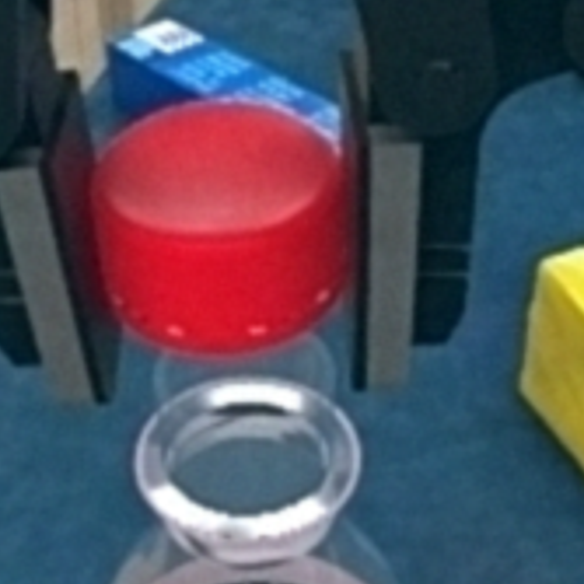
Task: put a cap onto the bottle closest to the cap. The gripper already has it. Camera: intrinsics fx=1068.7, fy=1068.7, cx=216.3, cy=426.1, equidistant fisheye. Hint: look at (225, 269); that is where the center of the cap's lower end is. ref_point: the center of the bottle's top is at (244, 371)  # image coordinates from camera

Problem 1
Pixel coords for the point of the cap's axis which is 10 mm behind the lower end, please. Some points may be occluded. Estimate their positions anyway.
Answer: (219, 208)
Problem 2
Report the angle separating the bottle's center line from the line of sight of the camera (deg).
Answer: 47
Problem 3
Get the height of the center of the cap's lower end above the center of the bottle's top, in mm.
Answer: 16.4
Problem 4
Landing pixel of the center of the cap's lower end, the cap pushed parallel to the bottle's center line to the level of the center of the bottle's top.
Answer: (230, 364)
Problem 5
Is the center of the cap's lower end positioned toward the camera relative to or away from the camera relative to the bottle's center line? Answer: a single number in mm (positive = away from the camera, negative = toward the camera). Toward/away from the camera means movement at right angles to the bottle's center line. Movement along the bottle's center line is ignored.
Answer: 1.6
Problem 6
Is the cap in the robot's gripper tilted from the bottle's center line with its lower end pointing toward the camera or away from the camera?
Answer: Away
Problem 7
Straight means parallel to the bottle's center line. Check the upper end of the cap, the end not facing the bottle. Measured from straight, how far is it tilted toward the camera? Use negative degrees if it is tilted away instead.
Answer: 4°
